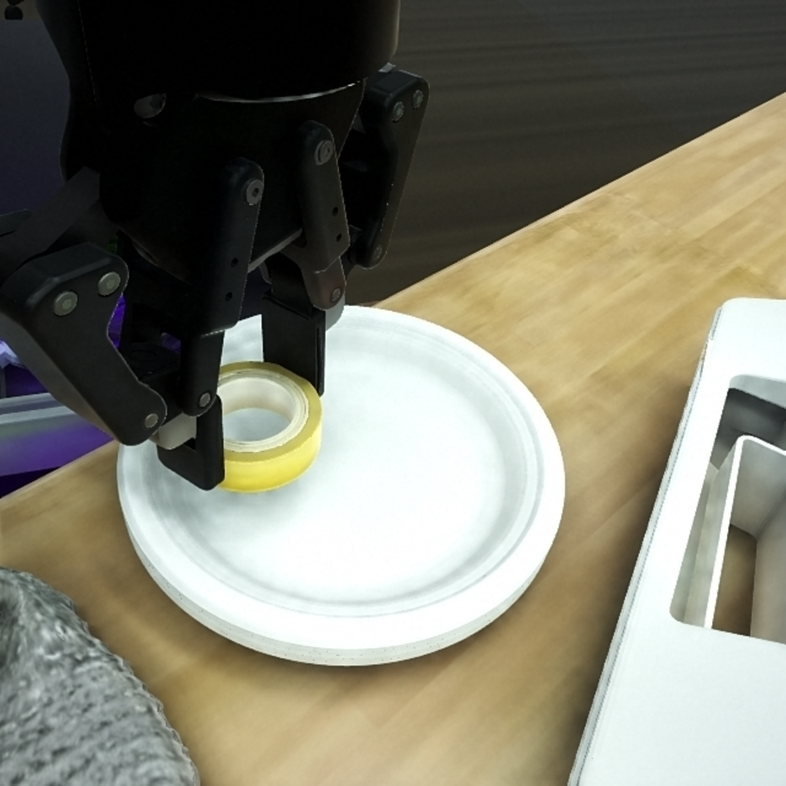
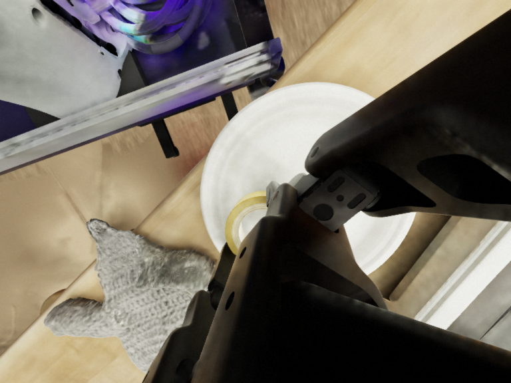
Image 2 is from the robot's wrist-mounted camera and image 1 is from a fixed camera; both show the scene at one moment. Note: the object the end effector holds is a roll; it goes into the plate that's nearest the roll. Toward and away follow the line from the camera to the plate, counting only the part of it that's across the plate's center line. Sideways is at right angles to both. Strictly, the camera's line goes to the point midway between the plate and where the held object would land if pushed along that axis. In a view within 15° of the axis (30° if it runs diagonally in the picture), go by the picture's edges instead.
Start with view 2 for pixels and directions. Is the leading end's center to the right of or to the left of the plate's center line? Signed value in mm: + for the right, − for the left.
-34

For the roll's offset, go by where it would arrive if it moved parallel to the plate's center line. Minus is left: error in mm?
-34 mm
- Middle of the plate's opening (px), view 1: (347, 438)
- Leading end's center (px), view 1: (251, 439)
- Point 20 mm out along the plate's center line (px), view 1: (351, 398)
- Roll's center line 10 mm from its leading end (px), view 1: (250, 418)
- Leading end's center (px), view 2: (263, 223)
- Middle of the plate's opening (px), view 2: (308, 203)
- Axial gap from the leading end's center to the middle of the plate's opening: 9 mm
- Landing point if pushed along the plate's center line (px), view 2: (262, 218)
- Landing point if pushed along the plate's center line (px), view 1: (252, 457)

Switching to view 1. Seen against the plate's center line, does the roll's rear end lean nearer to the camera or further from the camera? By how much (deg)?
Further, 0.5°

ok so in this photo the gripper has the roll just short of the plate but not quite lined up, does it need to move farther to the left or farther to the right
farther to the right

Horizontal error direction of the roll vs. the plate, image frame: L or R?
L
